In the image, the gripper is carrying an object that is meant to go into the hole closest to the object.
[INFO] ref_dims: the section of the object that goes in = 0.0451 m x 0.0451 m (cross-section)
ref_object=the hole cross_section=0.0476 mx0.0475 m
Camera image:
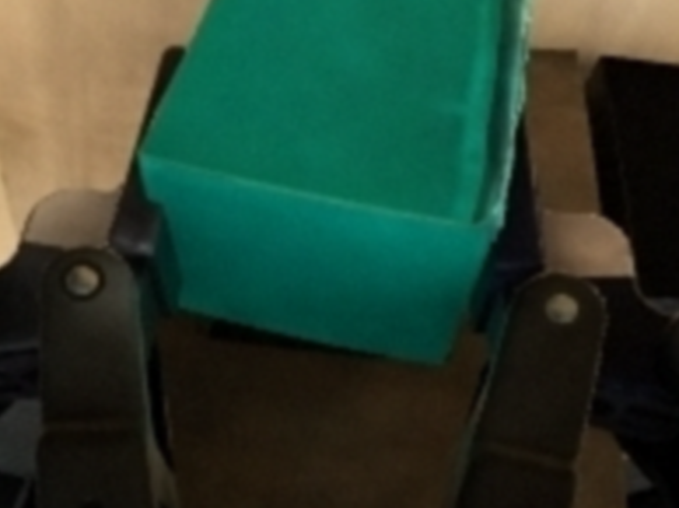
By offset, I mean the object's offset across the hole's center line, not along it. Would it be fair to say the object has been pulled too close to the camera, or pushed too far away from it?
pulled
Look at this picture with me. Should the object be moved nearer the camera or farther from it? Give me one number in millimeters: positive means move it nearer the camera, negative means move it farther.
-8.2 mm
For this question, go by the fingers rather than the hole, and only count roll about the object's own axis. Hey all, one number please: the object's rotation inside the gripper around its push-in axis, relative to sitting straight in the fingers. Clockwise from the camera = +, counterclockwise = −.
10°
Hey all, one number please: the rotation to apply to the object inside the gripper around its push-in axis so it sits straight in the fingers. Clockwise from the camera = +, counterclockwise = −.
-10°
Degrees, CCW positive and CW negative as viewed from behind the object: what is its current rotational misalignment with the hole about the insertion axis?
-8°
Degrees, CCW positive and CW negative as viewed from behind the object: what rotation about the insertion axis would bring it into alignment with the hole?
8°
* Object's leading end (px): x=340, y=226
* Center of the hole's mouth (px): x=336, y=243
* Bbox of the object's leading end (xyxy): [171, 103, 485, 368]
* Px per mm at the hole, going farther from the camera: 4.3
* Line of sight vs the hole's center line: 30 deg
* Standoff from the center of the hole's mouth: 20.9 mm
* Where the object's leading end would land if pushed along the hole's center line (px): x=334, y=280
